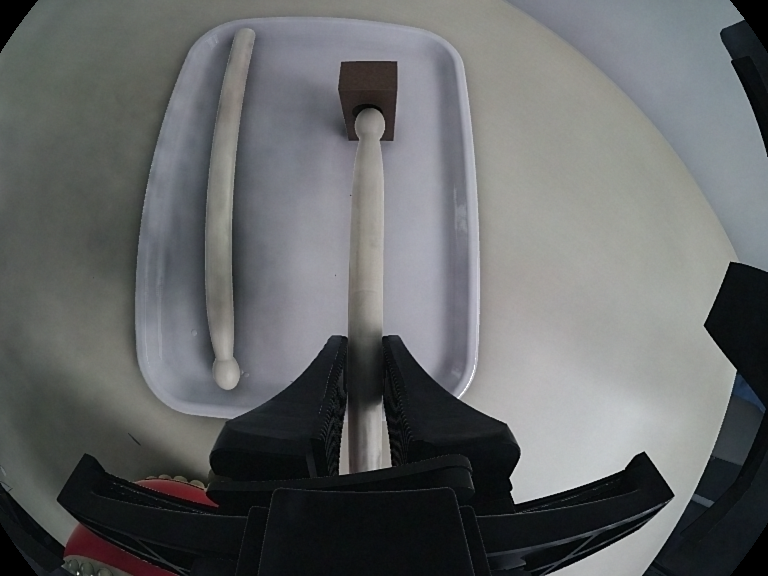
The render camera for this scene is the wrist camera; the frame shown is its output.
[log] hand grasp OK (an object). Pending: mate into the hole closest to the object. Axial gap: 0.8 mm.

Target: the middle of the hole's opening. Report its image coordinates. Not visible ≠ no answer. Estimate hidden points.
[367, 112]
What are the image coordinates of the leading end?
[370, 110]
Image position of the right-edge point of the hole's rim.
[382, 113]
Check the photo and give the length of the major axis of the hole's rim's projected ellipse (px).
31 px
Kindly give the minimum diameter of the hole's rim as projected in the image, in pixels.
16 px
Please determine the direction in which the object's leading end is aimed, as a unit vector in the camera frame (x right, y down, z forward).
[0.01, -1.00, 0.10]
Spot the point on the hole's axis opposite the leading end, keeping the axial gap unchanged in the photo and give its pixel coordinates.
[367, 113]
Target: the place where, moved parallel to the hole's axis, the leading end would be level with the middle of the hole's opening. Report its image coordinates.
[370, 108]
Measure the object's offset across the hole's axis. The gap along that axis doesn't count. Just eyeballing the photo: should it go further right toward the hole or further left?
It should go further left.
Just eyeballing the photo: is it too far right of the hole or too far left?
It's too far right.
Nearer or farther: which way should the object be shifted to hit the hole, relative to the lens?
Farther
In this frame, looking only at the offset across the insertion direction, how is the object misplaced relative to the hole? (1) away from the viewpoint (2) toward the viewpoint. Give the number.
2
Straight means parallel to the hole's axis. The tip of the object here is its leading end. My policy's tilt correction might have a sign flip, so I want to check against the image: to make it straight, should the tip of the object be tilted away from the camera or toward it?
The tip should be tilted toward the camera.
